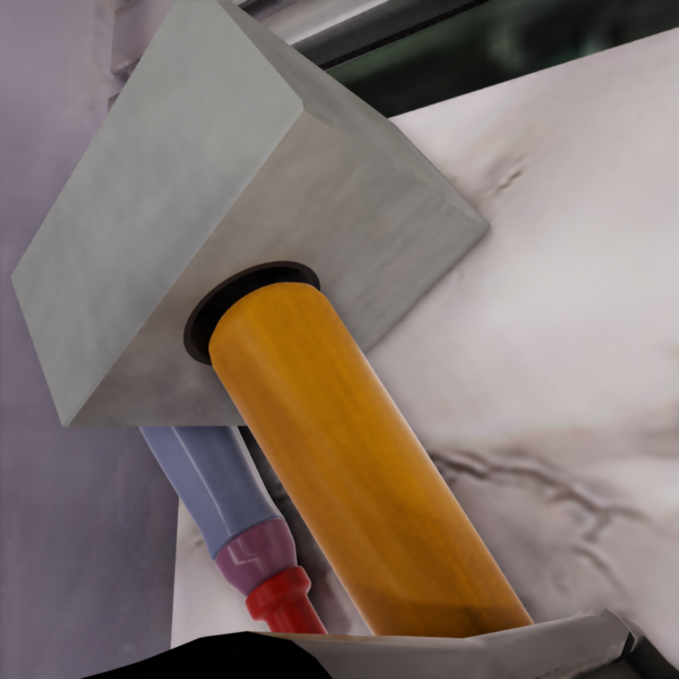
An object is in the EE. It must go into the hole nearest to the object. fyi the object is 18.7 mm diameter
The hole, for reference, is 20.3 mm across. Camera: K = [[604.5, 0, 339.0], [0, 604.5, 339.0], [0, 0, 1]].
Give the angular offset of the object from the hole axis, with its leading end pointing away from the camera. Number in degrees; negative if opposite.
-3.7
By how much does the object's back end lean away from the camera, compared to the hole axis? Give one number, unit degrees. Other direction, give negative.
3.7
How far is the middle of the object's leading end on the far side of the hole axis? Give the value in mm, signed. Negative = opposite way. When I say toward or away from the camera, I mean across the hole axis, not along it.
-3.4
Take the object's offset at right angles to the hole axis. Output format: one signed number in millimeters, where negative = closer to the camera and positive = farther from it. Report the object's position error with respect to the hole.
-3.4
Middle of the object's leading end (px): (260, 315)
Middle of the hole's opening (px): (255, 316)
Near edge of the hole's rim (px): (233, 280)
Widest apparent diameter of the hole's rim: 135 px
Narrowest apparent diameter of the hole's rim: 76 px
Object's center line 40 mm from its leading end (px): (416, 569)
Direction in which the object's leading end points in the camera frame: [-0.51, -0.75, 0.41]
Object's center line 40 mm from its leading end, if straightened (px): (413, 568)
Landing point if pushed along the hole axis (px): (252, 303)
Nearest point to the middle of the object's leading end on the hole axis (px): (262, 329)
